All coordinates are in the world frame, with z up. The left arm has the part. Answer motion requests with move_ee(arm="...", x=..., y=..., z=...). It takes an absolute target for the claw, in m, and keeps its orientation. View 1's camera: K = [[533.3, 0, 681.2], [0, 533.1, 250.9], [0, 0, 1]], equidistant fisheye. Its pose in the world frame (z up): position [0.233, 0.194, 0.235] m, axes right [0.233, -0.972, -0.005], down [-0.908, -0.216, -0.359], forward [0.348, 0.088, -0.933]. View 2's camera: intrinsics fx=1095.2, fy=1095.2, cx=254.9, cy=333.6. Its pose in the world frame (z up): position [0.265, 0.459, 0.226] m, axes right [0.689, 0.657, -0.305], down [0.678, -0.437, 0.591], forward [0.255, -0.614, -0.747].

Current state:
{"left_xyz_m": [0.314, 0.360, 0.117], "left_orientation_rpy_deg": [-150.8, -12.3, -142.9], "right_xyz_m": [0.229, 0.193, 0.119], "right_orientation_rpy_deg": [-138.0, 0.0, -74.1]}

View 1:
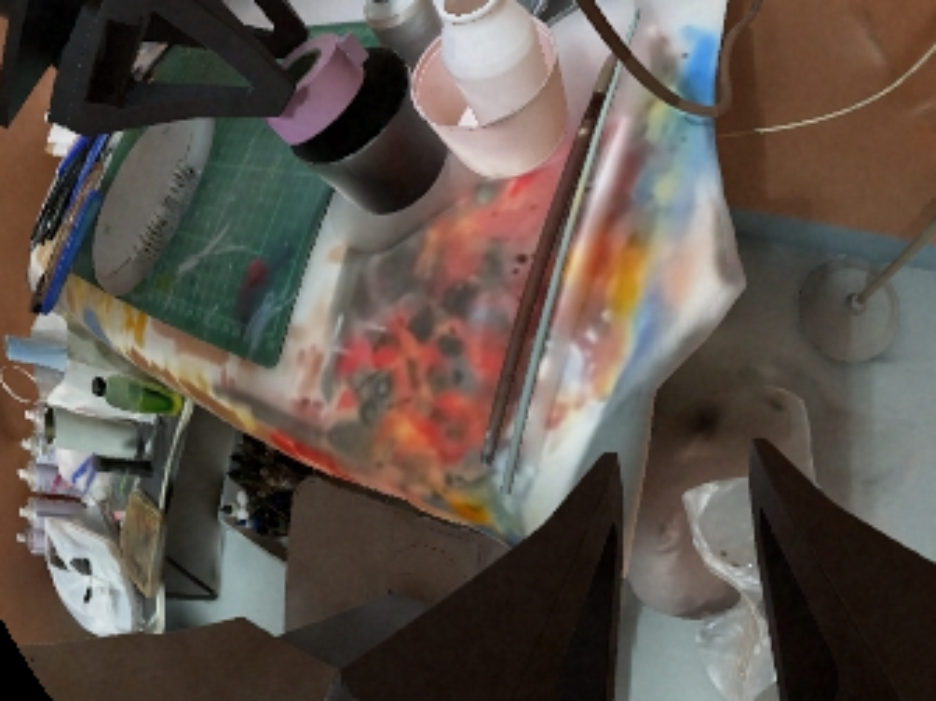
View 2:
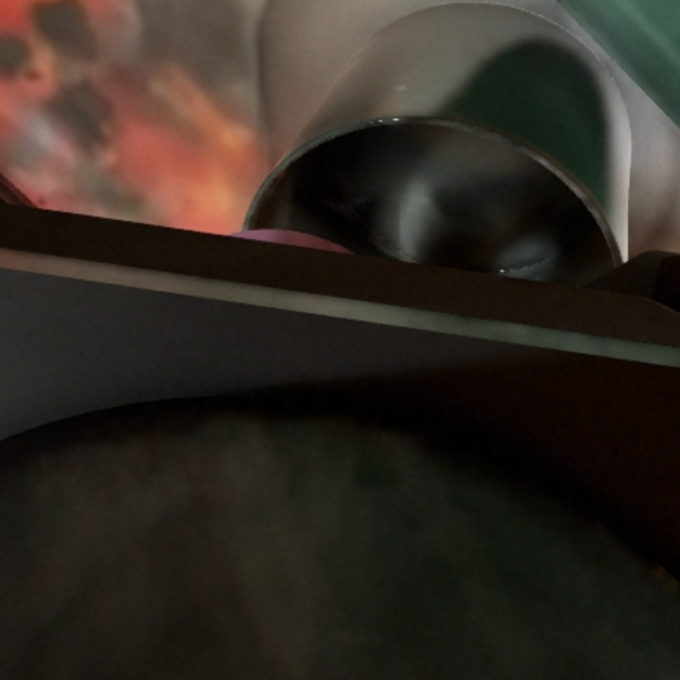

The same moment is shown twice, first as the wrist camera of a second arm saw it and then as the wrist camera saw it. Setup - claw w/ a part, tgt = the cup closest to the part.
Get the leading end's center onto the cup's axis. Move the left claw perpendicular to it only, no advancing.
move_ee(arm="left", x=0.328, y=0.372, z=0.117)

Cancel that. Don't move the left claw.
move_ee(arm="left", x=0.314, y=0.360, z=0.117)
